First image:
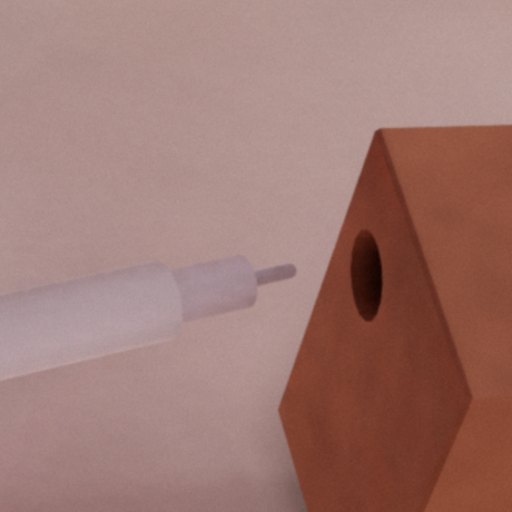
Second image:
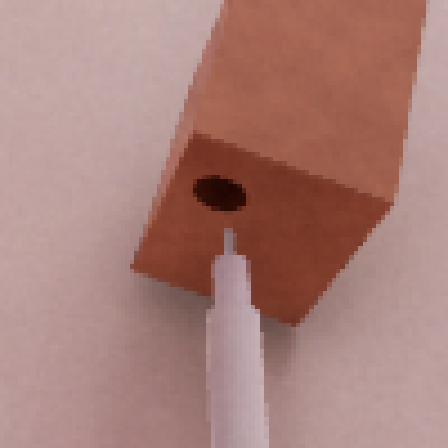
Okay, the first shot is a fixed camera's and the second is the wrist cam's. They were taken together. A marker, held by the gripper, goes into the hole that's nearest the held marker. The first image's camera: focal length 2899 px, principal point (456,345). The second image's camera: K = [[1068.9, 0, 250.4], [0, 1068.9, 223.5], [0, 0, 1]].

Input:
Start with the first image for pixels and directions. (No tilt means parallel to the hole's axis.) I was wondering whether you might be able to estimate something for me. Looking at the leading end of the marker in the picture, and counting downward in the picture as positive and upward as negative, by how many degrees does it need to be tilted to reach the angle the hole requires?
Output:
+9.0°

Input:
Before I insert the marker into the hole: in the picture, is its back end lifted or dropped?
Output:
Dropped

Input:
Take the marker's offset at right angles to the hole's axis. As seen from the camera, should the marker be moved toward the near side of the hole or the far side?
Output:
far

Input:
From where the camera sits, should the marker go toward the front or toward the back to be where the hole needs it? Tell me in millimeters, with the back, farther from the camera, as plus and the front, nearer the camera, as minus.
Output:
+4.9 mm

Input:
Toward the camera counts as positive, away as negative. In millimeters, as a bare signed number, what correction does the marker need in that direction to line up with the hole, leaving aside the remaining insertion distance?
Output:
-4.9

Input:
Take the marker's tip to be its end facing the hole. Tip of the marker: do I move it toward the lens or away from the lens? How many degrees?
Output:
Toward the lens, 11.8°

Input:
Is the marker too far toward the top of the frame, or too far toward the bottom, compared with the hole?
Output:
Too far toward the top
